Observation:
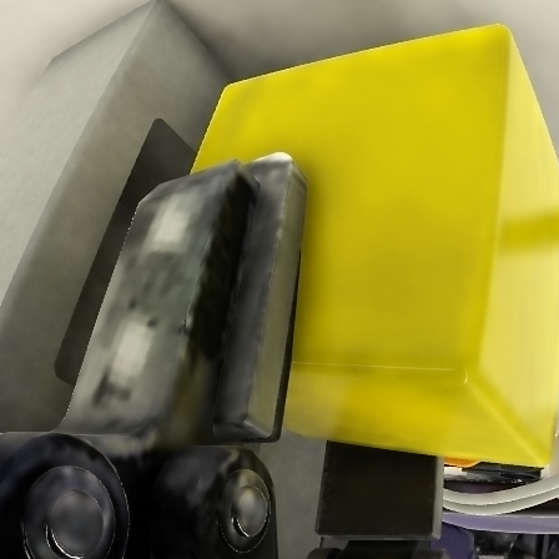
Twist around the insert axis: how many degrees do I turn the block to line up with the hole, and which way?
4°, clockwise
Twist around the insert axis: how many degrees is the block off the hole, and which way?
4°, counterclockwise
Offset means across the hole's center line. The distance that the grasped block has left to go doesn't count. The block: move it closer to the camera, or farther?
Closer
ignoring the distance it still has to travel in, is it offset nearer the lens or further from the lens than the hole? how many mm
further from the lens, 5.4 mm
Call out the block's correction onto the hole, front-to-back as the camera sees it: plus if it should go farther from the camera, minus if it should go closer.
-5.4 mm
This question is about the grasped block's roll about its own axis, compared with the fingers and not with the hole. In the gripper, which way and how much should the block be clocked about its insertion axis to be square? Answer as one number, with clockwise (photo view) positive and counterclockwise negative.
5°
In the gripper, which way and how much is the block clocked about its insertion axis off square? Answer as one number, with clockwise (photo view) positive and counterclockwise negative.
-5°
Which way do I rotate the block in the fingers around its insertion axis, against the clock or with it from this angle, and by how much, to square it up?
With the clock, 5°
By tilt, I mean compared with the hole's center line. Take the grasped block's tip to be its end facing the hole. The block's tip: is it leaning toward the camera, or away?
away
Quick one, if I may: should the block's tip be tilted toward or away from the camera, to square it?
Toward
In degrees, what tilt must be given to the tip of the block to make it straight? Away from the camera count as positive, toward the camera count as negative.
-2°
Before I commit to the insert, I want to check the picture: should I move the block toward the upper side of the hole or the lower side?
Move it toward the lower side in the picture.
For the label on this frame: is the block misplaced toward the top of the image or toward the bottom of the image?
Top
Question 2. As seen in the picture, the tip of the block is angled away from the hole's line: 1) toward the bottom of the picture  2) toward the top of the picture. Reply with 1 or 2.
2
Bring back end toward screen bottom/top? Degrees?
Toward screen top, 5°
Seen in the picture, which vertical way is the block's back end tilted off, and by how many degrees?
Down, 5°
